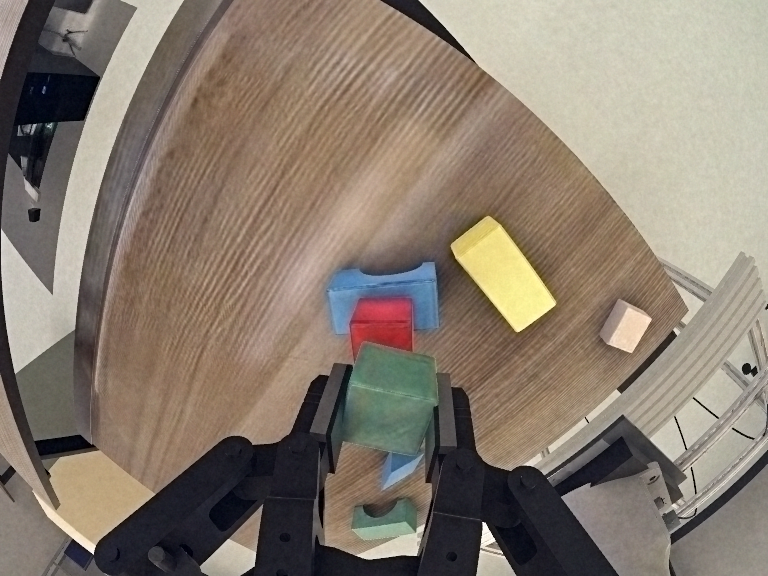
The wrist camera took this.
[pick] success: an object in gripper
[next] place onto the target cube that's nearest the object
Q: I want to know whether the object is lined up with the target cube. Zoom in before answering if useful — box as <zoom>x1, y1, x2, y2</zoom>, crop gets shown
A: <zoom>310, 280, 480, 450</zoom>
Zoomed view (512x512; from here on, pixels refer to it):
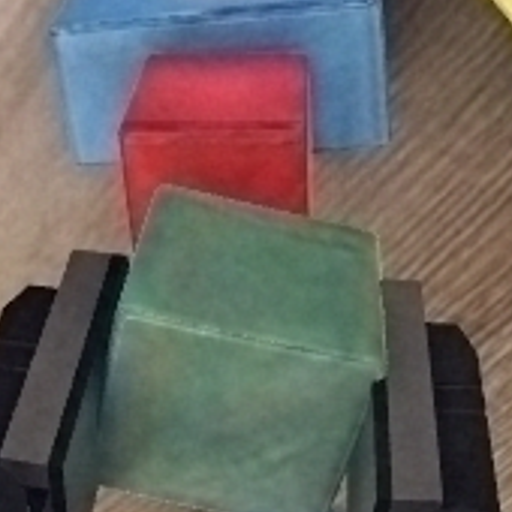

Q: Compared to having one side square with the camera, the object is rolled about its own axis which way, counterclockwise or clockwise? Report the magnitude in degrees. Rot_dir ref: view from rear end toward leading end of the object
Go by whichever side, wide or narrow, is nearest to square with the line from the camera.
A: clockwise, 7°

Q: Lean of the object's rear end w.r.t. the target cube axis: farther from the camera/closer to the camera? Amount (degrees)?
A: closer, 1°

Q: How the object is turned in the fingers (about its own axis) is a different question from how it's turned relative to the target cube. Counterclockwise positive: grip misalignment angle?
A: -9°

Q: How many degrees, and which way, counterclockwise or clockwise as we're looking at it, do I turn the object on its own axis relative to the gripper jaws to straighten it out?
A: 9 degrees counterclockwise

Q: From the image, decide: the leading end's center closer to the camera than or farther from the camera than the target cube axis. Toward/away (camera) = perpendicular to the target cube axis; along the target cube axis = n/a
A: closer

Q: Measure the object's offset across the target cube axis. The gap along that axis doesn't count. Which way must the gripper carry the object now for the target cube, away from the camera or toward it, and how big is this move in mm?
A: Away from the camera, 2.2 mm.

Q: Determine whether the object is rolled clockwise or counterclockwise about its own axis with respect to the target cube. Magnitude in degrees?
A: clockwise, 15°

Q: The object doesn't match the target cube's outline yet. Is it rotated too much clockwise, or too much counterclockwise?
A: It's rotated too much clockwise.
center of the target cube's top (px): (216, 210)
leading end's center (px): (246, 292)
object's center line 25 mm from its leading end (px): (231, 414)
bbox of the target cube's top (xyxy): [116, 131, 310, 282]
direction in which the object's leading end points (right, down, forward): [0.09, -0.35, 0.93]
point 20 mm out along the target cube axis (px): (204, 285)
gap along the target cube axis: 23.2 mm
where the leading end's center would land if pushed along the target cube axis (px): (255, 203)
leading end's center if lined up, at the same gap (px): (202, 299)
